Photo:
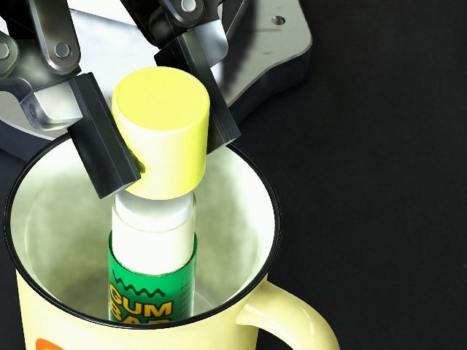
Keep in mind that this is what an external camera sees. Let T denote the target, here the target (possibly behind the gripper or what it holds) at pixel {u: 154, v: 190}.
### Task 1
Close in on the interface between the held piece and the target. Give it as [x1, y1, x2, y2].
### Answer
[70, 90, 250, 270]
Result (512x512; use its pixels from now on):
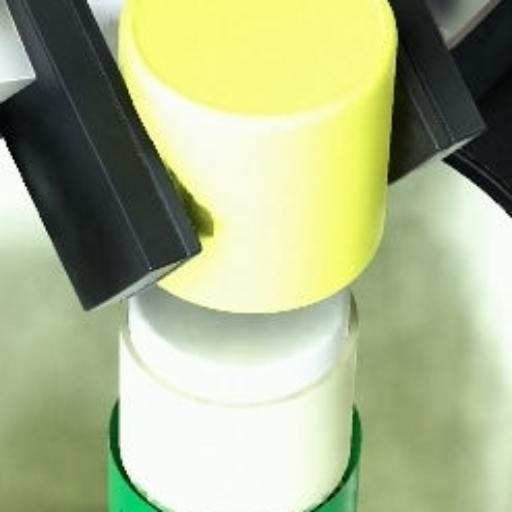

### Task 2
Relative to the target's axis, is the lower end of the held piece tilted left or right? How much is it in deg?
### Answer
left, 1°

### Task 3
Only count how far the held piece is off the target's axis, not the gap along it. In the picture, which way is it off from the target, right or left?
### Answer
right

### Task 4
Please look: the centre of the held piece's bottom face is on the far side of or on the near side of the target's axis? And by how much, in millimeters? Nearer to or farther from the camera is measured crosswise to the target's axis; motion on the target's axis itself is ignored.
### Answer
far side, 6.5 mm

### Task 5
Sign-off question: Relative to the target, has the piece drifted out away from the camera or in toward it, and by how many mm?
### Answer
Out away from the camera, 6.5 mm
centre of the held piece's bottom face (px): x=250, y=214
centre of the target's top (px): x=239, y=287
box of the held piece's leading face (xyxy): [115, 118, 384, 313]
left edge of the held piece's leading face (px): x=115, y=209
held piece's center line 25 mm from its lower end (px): x=257, y=55
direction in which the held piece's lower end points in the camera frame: [-0.07, 0.68, 0.73]
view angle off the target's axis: 42°
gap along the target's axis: 5.2 mm
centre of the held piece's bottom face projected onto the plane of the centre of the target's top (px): x=249, y=245
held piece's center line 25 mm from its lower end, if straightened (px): x=254, y=56
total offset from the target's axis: 6.6 mm
